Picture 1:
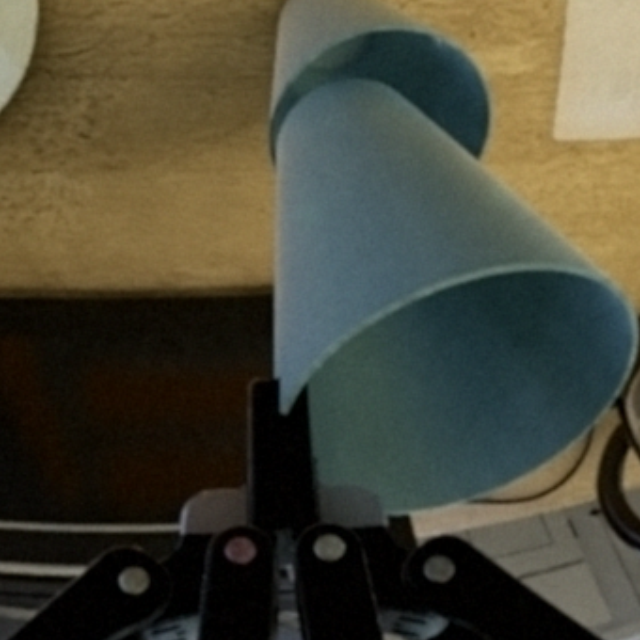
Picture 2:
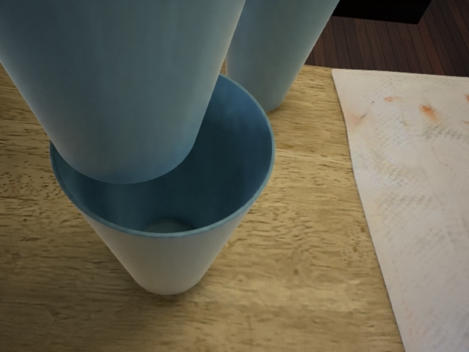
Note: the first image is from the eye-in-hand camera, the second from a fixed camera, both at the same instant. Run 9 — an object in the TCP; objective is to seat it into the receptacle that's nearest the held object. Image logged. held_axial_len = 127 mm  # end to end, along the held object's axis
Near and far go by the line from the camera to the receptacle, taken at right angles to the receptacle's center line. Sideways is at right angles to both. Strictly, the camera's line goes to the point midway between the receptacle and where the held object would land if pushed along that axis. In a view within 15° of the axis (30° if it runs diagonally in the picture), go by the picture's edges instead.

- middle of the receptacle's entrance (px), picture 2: (167, 135)
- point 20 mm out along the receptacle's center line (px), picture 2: (166, 100)
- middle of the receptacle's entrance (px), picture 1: (384, 135)
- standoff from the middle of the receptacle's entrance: 3.1 mm
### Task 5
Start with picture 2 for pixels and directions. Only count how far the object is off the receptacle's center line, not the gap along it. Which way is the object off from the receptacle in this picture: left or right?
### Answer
left
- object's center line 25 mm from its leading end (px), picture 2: (122, 80)
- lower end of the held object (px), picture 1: (347, 142)
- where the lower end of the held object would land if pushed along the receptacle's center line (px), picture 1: (345, 138)
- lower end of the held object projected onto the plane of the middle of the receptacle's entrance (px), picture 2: (128, 133)
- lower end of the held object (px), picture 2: (127, 128)
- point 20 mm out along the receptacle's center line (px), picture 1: (398, 162)
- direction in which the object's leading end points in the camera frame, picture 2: [-0.15, 0.54, 0.83]
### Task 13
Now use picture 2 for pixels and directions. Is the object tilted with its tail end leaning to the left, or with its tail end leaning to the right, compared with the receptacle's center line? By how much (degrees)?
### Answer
1.3° right
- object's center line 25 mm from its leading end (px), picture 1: (363, 177)
